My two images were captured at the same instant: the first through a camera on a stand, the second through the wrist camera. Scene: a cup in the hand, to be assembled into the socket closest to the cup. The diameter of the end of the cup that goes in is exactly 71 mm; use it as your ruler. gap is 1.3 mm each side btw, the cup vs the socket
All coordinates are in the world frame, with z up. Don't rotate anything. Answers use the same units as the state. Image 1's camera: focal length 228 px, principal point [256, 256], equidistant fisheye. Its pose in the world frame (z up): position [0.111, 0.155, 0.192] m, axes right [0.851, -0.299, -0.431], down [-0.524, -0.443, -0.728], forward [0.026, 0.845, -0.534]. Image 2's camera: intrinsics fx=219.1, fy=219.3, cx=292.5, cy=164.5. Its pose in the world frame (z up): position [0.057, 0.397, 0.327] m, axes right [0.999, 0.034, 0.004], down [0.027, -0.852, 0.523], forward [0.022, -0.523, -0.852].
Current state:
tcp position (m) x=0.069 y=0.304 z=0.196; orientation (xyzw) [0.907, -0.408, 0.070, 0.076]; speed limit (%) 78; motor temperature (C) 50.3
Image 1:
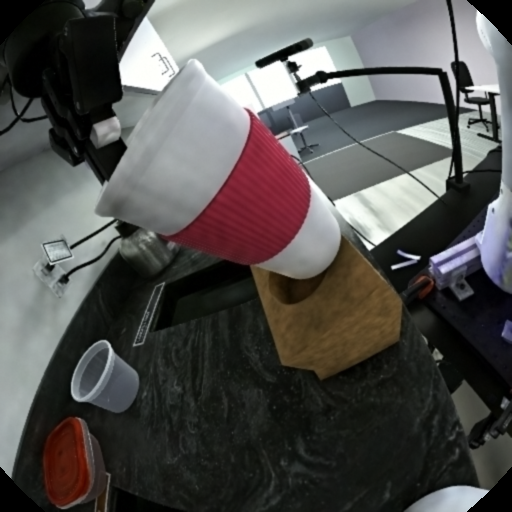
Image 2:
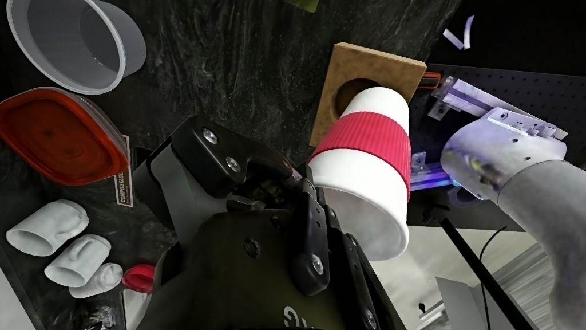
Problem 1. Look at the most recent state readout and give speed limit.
78%

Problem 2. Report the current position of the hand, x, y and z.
x=0.069 y=0.304 z=0.196

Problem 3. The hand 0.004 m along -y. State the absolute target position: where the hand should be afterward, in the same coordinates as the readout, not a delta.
x=0.069 y=0.300 z=0.196
